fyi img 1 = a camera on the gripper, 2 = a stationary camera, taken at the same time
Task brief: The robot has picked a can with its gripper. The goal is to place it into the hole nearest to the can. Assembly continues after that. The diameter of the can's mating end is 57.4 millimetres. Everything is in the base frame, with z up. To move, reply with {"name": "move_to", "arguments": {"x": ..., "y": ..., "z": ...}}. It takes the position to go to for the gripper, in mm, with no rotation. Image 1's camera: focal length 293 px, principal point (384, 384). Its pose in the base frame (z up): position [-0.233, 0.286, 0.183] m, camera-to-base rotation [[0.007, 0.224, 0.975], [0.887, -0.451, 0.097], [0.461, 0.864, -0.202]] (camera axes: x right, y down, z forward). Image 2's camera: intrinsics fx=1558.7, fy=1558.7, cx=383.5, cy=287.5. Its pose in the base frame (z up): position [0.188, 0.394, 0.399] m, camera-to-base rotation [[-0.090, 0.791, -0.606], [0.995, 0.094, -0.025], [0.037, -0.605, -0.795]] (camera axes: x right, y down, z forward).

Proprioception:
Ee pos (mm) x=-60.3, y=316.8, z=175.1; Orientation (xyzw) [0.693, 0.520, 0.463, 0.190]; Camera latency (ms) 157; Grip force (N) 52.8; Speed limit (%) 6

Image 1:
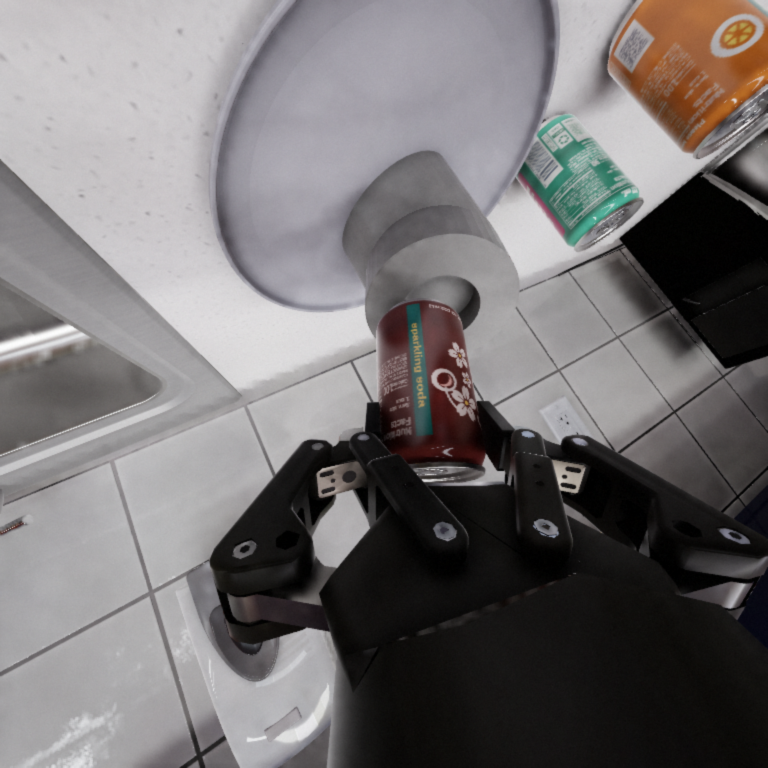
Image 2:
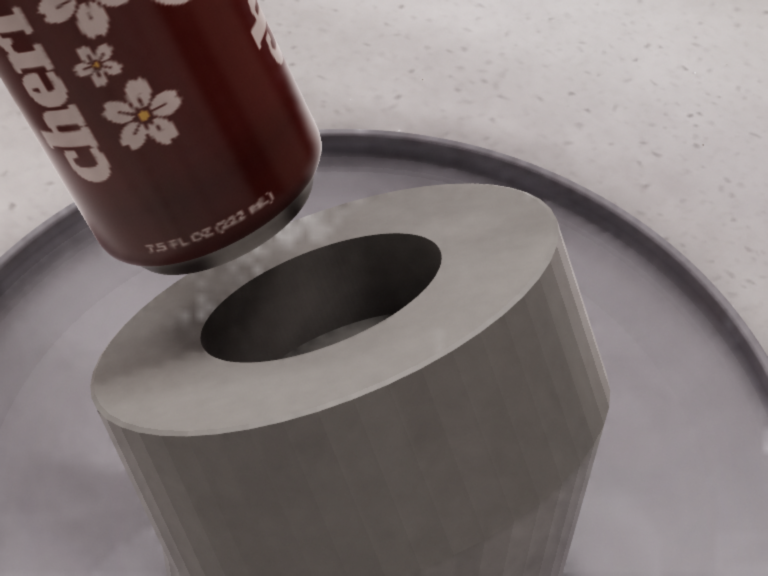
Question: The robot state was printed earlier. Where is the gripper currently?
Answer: x=-60.3, y=316.8, z=175.1
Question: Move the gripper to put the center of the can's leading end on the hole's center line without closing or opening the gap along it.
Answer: {"name": "move_to", "arguments": {"x": -52.5, "y": 333.0, "z": 187.0}}
